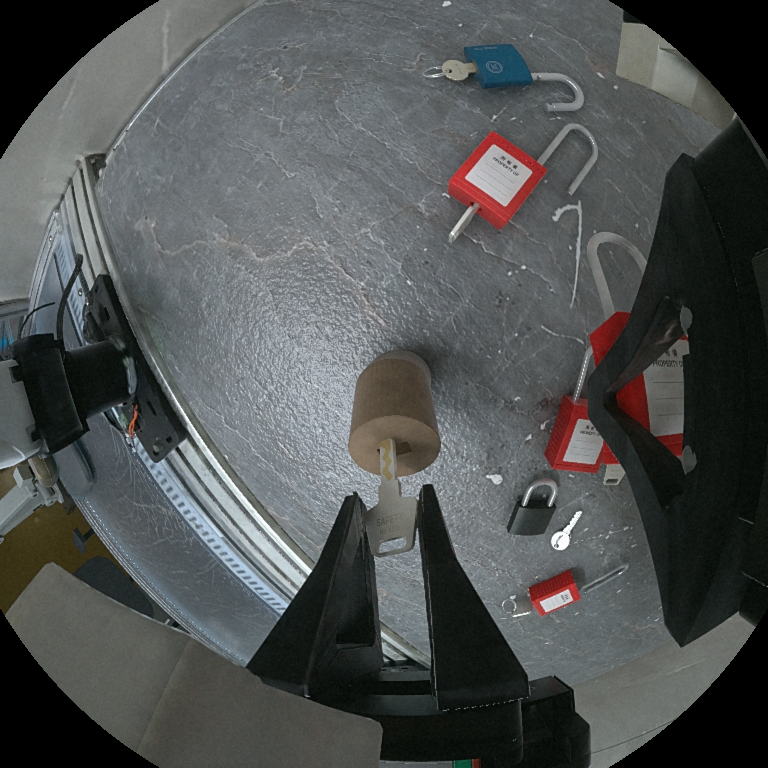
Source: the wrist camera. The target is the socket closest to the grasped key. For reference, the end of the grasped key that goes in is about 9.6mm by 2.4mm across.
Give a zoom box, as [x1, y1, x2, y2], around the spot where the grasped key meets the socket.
[330, 380, 470, 520]
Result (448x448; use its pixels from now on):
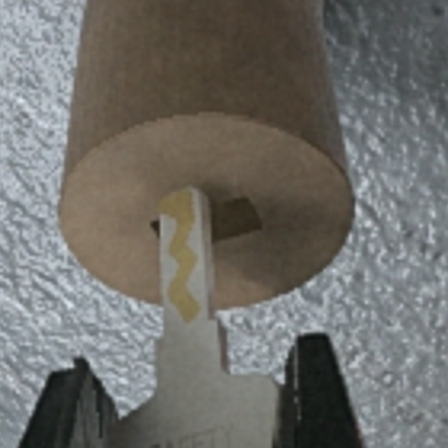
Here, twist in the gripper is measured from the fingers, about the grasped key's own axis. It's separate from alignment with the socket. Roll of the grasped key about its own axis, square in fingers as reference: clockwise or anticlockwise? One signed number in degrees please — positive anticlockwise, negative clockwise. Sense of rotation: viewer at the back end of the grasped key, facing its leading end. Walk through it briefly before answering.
Across its leading end, its midline runs from (161, 202) to (202, 184)
Square in the fingers, that would run from (158, 198) to (205, 188)
So it's rolled about 17° anticlockwise
=> 17
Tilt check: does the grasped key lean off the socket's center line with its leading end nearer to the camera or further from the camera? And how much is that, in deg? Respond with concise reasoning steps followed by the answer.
If it were straight, the grasped key would be seen about 47° from end-on
It's seen about 52° from end-on
Its back end leans 52 - 47 = 5° further from the camera, so its leading end points nearer to the camera
=> nearer, 5 degrees
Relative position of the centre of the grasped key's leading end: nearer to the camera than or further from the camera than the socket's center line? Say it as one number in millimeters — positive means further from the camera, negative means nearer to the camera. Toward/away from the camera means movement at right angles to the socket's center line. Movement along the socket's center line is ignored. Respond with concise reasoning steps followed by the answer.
Leading end at (181, 193), socket at (207, 225)
Gap along the axis ≈ 0.1 mm
Pushed straight in, it lands at (181, 193)
Its miss has a component of 32.7 px nearer to the camera
Scale that way ≈ 4.64 px/mm
Offset = 32.7 / 4.64 = 7.0 mm
=> -7.0
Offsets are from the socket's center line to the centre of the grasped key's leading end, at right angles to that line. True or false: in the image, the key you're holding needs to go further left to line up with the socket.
False
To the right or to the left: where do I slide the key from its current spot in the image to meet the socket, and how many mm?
To the right, 3.6 mm
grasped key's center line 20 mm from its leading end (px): (187, 315)
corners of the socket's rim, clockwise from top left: (147, 221), (247, 195), (265, 229), (168, 254)
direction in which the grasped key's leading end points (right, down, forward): [-0.03, -0.66, 0.75]
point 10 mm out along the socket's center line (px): (208, 279)
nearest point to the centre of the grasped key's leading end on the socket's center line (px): (207, 226)
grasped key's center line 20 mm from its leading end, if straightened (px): (181, 308)
